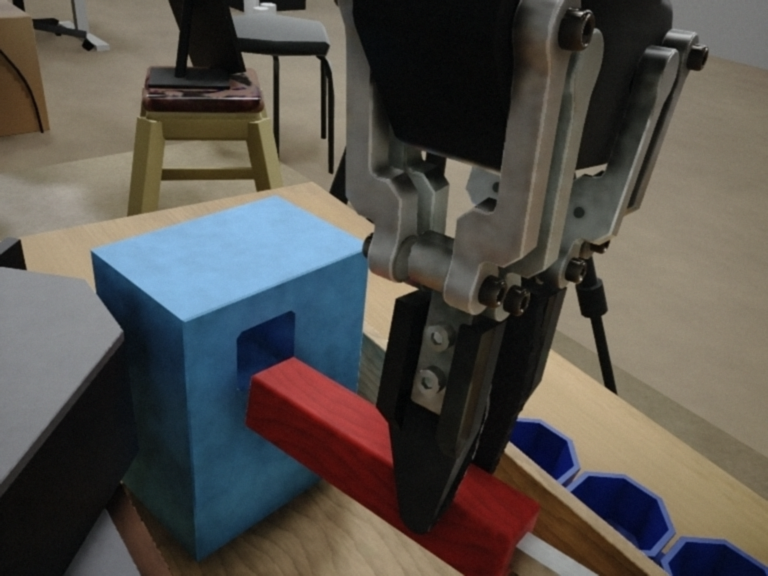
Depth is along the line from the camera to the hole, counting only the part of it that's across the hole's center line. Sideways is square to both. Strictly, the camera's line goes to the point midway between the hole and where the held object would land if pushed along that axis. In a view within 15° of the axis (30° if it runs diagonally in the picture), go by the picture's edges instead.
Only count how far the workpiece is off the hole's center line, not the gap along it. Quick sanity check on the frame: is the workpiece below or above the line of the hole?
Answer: Below
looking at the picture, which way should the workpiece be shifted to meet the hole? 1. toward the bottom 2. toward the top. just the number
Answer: 2
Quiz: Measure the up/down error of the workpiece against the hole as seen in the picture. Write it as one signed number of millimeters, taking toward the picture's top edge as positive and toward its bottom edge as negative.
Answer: -8.6 mm
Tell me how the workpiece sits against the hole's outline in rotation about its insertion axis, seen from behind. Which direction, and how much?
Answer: Clockwise, 8 degrees
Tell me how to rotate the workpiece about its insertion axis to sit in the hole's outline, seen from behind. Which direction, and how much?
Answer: Counterclockwise, 8 degrees
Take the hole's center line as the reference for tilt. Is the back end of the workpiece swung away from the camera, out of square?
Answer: Yes
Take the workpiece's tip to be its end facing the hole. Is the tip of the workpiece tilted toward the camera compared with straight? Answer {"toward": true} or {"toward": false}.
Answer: {"toward": true}
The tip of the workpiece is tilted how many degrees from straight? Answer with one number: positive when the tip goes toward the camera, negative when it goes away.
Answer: +5°
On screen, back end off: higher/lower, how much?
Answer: Higher, 4°
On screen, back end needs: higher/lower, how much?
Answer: Lower, 4°
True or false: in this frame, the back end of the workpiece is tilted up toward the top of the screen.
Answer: True
